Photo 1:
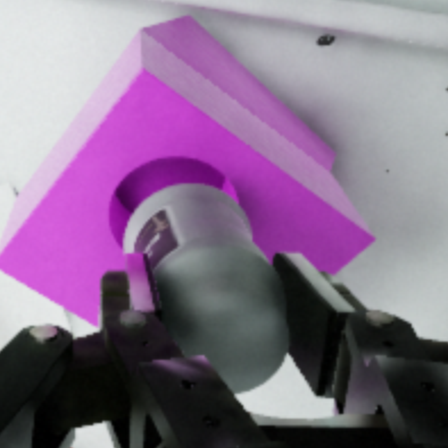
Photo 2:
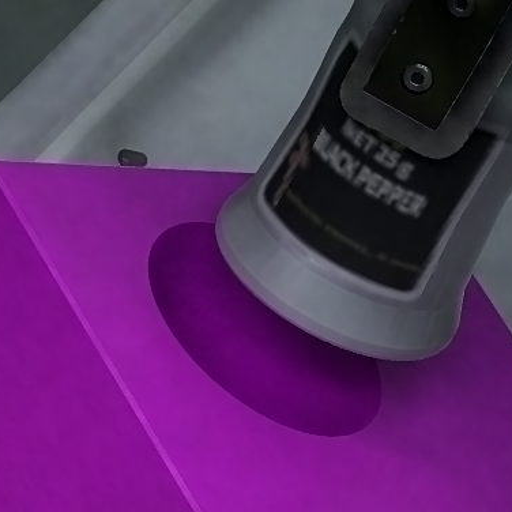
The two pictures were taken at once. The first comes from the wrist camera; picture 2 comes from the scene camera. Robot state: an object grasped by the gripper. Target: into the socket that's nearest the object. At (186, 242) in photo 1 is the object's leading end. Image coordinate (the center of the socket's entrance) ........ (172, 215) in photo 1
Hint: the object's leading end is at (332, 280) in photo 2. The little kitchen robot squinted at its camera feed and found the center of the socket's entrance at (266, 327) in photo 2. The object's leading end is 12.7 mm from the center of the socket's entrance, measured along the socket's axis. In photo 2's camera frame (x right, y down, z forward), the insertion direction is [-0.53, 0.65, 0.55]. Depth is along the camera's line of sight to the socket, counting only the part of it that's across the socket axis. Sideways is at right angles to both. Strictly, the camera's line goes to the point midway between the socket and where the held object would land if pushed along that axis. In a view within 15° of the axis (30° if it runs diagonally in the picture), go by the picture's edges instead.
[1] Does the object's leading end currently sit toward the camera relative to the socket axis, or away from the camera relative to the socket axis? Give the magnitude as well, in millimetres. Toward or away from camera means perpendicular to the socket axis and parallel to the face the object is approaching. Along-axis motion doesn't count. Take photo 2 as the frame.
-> away, 4 mm
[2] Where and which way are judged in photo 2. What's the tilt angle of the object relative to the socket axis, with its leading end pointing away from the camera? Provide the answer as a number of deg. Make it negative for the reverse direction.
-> -2.7
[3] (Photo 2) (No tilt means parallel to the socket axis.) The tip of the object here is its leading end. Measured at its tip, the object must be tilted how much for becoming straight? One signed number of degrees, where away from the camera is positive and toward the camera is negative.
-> +2.7°
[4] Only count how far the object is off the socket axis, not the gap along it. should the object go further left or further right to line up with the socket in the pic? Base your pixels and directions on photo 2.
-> further left
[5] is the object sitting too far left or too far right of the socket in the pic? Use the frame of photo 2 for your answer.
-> too far right
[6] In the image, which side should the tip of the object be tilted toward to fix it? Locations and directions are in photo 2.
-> Left
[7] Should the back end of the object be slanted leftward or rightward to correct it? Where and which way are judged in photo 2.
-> It should be slanted rightward.
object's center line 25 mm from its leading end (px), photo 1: (198, 271)
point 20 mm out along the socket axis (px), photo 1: (176, 244)
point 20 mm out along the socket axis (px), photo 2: (334, 248)
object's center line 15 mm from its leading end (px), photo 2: (372, 209)
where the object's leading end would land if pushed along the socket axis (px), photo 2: (289, 330)
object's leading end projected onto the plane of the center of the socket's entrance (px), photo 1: (183, 224)
